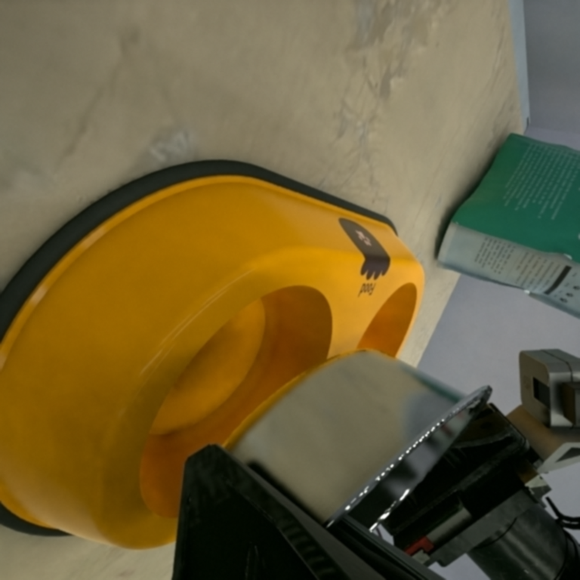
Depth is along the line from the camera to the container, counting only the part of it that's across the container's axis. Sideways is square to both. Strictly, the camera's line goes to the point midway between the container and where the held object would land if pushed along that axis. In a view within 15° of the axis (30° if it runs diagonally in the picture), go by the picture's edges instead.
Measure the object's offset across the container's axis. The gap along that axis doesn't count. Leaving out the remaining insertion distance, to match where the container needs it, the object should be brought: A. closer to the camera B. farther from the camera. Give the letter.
B
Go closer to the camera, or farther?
Farther.
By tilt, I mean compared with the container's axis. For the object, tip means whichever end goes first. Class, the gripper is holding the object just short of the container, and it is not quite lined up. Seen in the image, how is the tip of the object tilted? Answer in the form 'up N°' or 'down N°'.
up 13.6°
